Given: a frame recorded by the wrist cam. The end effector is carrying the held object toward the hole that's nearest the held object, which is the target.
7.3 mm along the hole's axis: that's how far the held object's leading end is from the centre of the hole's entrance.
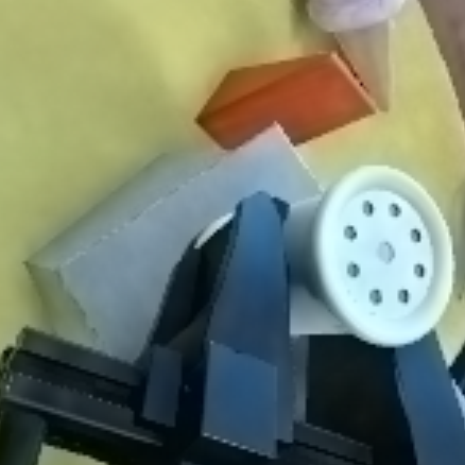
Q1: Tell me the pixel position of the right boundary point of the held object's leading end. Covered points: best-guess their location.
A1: [304, 281]

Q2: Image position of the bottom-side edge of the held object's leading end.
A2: [250, 350]

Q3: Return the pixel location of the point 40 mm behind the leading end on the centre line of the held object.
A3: [356, 257]

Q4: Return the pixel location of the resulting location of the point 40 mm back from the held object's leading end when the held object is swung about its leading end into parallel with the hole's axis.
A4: [287, 276]

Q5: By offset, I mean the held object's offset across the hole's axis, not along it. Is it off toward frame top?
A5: Yes

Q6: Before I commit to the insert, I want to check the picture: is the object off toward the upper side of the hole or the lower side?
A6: It's off toward the upper side in the picture.

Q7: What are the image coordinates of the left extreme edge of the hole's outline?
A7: [173, 287]

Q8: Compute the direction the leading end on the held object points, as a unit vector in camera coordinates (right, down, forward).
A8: [-0.54, 0.32, 0.78]

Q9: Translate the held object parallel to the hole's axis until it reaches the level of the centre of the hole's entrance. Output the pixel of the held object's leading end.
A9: [243, 279]

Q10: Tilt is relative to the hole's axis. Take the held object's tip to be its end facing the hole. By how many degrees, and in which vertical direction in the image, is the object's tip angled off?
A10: 5° down

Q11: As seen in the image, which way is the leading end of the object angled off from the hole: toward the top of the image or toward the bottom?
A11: bottom

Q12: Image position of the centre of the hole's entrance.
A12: [246, 287]

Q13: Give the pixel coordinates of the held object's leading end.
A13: [248, 278]

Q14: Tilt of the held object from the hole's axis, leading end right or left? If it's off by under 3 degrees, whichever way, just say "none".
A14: Left

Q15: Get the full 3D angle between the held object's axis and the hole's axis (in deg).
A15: 20 degrees
